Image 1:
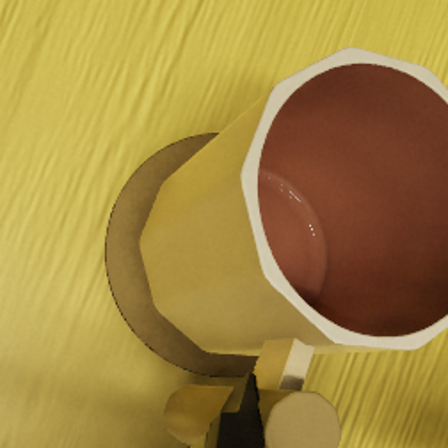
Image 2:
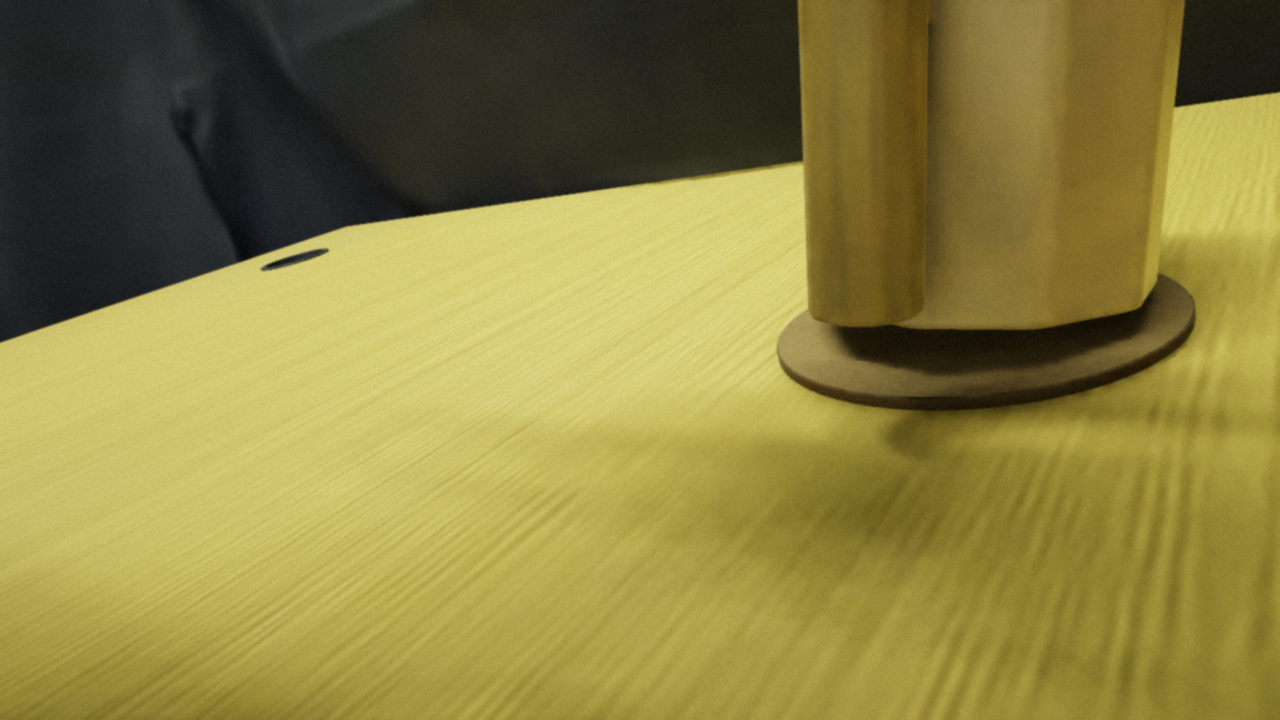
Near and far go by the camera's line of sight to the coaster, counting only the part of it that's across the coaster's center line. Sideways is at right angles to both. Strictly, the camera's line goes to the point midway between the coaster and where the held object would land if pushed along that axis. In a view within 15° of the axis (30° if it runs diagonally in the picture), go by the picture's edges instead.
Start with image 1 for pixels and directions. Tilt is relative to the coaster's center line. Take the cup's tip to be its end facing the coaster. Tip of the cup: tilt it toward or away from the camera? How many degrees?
Away, 8°
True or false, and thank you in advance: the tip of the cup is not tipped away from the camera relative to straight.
True
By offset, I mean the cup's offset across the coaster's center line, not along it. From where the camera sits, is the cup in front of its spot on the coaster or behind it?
behind
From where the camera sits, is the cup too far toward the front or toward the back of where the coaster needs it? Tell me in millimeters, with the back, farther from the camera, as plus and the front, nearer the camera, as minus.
+1.8 mm
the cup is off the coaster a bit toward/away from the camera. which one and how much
away, 1.8 mm
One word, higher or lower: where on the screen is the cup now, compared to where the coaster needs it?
lower
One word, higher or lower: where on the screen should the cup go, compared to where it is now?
higher
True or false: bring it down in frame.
False
